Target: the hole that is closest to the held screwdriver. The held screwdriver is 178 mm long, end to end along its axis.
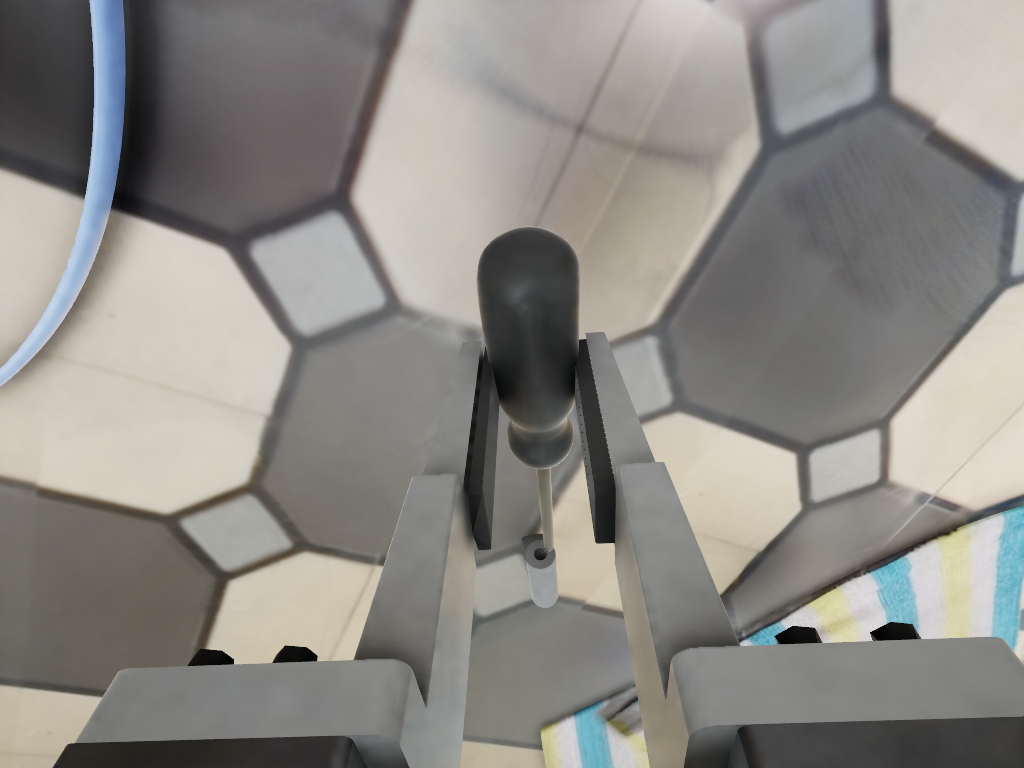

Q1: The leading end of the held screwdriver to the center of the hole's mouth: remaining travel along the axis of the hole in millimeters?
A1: 3.6 mm
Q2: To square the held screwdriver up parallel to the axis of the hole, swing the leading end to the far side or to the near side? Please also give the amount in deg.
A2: 9 deg to the near side
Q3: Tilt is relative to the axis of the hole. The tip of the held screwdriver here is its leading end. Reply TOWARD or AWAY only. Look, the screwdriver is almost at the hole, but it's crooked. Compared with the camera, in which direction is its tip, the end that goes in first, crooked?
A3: AWAY
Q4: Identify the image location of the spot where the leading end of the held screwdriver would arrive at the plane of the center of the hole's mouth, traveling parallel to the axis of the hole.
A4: (549, 553)
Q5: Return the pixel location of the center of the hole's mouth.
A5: (540, 554)
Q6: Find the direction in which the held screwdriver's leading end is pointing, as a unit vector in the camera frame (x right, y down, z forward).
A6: [0.08, 0.53, 0.85]
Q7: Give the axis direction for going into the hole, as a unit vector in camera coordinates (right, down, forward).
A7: [0.09, 0.66, 0.75]
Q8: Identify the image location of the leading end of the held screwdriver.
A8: (549, 550)
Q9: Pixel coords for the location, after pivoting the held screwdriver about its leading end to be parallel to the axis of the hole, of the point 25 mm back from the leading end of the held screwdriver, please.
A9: (547, 523)
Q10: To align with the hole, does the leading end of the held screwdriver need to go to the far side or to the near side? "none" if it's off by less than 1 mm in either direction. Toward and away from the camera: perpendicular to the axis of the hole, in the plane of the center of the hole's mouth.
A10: none
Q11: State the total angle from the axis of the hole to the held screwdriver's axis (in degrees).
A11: 9
